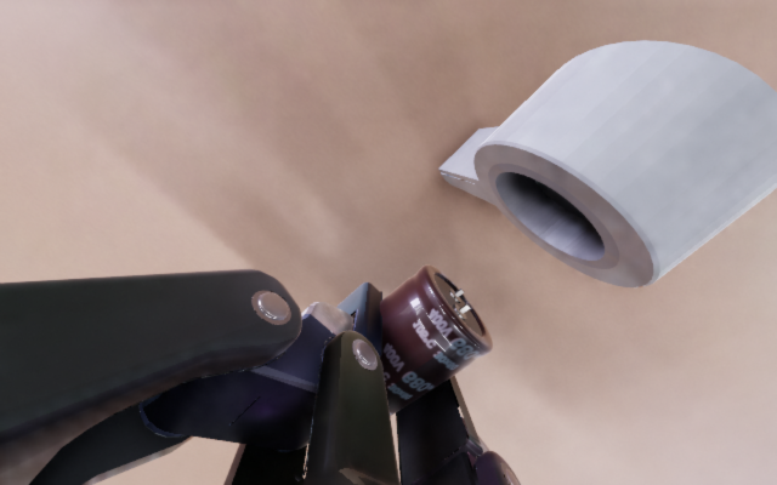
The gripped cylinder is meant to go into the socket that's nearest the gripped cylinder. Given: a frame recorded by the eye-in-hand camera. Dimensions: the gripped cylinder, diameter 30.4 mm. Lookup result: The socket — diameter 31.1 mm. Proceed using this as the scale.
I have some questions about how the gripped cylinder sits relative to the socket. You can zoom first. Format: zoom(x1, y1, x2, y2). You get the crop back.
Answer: zoom(290, 40, 690, 440)
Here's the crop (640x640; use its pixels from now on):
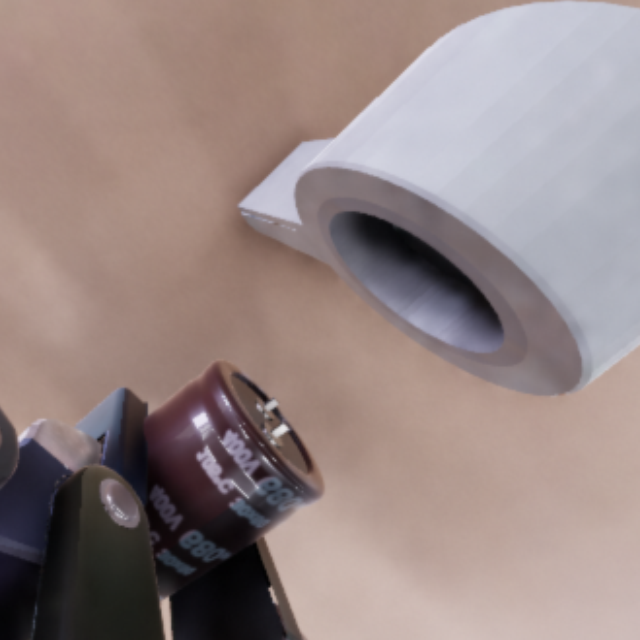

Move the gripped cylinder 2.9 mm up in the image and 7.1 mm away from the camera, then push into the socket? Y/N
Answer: No. That move goes the wrong way. Swing the gripped cylinder's tail end 4 degrees down in the image and 7 degrees toward the camera, pivoting on its leading end. Shift the gripped cylinder 2.9 mm up in the image and 7.1 mm toward the camera. Then slide it straight in.
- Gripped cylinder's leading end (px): (281, 411)
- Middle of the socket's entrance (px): (403, 282)
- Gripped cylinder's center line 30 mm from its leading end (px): (166, 496)
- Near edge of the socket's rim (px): (436, 250)
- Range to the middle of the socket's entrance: 7.4 cm
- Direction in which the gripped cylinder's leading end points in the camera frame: [0.71, -0.65, -0.27]
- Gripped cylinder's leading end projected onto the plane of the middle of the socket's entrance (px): (406, 303)
